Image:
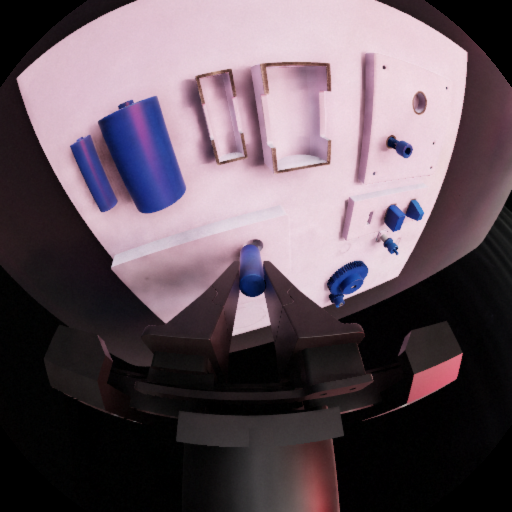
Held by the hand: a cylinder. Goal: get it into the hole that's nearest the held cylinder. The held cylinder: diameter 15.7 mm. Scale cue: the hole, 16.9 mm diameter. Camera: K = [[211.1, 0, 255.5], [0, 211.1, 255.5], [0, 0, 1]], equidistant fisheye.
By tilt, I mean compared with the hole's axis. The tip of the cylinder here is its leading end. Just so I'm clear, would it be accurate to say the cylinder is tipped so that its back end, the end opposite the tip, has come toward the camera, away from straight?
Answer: Yes
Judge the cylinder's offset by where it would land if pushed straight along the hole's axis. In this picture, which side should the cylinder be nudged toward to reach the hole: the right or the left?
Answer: It should be nudged toward the right.
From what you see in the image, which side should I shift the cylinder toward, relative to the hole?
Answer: The right
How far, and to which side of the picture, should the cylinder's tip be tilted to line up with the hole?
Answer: 5° to the left
